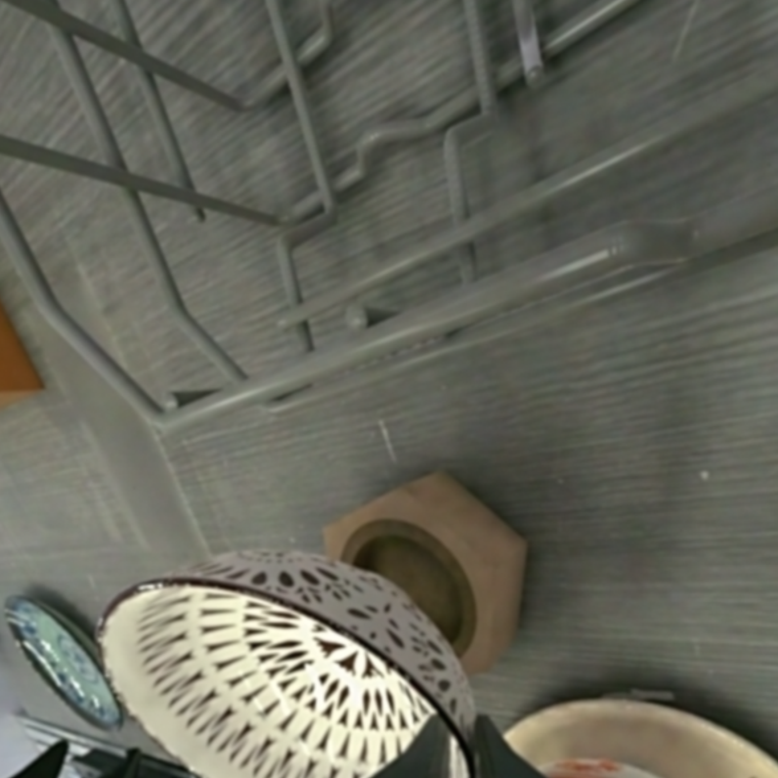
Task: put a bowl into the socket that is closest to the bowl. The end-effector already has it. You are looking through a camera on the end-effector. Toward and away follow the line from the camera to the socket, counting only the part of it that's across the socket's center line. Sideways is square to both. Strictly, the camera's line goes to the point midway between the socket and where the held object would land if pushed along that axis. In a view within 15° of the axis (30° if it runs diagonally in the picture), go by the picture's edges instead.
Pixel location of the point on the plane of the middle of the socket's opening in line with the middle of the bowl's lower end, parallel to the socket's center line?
[396, 600]
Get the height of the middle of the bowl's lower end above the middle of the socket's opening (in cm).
1.9
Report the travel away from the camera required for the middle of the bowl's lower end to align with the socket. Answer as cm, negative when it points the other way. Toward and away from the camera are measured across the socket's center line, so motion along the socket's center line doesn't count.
-0.4
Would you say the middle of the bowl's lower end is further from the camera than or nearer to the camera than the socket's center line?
further
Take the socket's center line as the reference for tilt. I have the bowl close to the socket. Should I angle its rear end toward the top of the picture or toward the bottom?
Top
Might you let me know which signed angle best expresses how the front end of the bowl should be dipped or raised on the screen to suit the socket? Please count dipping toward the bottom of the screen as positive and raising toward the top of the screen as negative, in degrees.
+15°
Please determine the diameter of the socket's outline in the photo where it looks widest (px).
135
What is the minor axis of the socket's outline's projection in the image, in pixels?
98
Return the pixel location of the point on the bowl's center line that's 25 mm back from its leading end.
[339, 664]
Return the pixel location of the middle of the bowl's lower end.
[368, 620]
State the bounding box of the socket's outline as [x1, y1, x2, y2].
[350, 534, 463, 657]
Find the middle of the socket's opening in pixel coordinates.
[404, 600]
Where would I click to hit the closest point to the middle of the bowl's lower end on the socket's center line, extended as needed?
[376, 620]
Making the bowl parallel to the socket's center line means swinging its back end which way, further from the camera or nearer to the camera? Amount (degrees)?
3° further
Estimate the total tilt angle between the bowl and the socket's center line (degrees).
16
